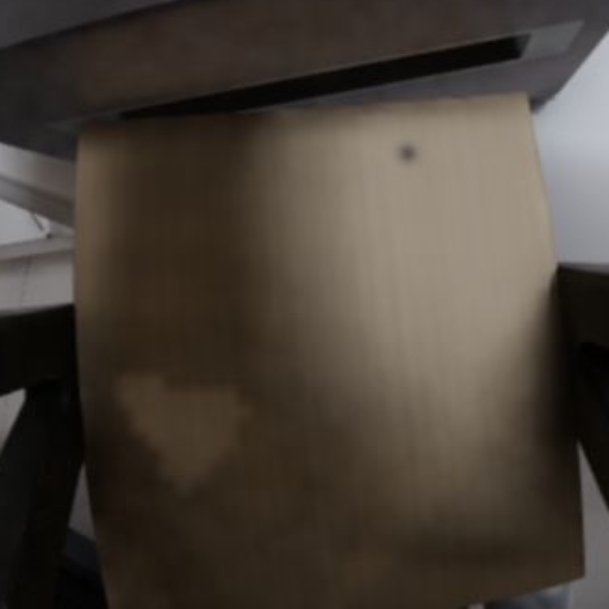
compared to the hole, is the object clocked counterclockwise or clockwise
clockwise
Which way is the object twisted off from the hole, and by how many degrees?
Clockwise, 11°
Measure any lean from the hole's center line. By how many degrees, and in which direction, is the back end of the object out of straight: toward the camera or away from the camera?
6°, toward the camera
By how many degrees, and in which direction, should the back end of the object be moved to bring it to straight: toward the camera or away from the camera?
6°, away from the camera
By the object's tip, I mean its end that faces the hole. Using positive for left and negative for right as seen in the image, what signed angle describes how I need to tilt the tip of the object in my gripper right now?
4°
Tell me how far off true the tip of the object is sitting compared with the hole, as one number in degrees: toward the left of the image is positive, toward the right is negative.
-4°
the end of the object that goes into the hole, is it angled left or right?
right
